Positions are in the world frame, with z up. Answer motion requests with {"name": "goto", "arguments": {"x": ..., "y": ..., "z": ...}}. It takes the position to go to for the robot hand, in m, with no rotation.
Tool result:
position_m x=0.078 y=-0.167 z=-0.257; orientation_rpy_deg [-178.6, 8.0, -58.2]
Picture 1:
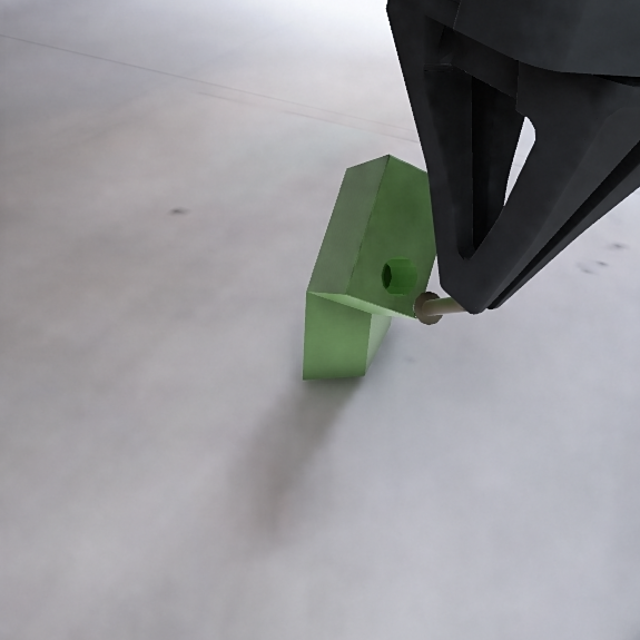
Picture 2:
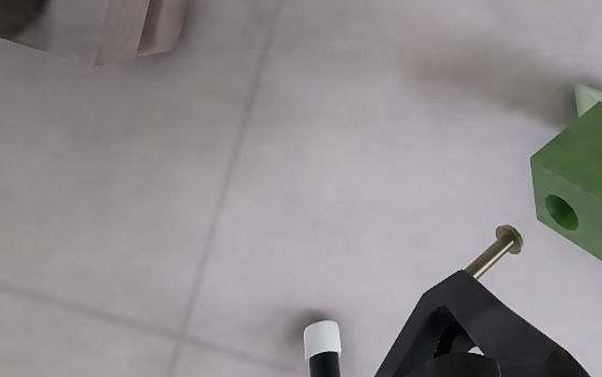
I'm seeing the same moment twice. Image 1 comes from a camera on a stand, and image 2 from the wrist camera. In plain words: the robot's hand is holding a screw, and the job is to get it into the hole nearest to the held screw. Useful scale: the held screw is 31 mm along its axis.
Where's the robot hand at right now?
x=0.078 y=-0.167 z=-0.257
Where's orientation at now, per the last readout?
[-178.6, 8.0, -58.2]
